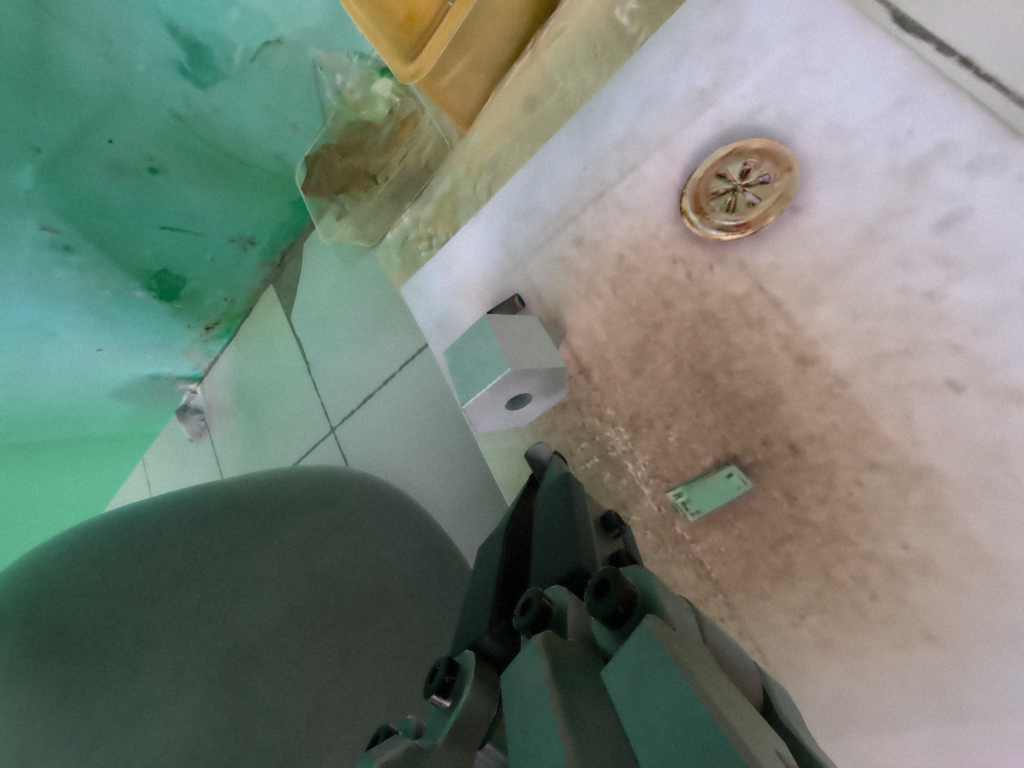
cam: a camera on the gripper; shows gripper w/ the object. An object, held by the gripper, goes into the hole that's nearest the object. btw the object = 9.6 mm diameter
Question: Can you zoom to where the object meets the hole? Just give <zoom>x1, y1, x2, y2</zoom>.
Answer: <zoom>460, 350, 590, 480</zoom>
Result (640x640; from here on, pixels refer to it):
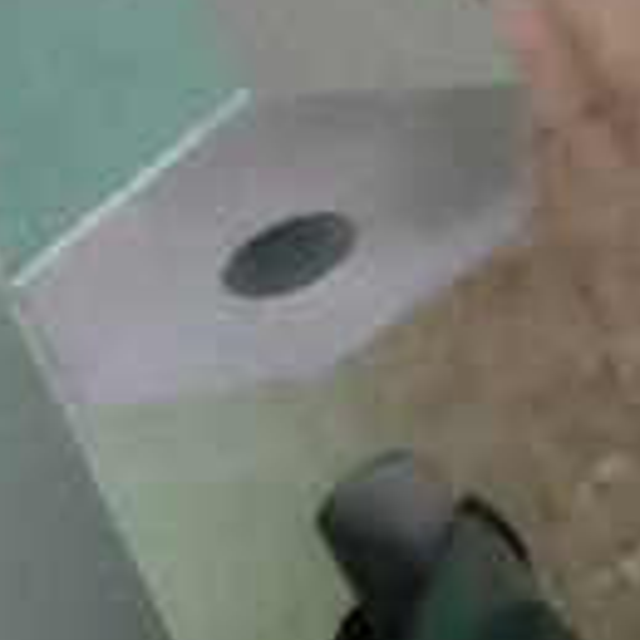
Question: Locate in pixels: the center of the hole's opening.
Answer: (290, 257)
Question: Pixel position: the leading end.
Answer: (371, 490)
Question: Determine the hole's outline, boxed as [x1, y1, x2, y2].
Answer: [221, 212, 358, 299]
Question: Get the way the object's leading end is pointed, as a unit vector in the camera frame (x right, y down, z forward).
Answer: [-0.47, -0.68, 0.56]
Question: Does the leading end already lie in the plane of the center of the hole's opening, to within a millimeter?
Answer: No
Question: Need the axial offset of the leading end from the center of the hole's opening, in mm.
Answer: 20.7
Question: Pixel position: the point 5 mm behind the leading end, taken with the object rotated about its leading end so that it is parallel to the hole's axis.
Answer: (400, 555)
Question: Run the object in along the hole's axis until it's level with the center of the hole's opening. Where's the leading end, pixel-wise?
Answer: (264, 253)
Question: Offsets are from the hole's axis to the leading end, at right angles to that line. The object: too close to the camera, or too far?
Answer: Too close
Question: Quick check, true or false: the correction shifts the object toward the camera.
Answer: False
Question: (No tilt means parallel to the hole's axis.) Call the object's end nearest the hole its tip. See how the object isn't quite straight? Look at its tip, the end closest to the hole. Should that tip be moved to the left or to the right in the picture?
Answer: Right
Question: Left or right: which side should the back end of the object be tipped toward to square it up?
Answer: Left
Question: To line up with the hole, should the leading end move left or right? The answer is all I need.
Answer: Right
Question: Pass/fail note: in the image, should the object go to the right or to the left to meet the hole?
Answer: To the right
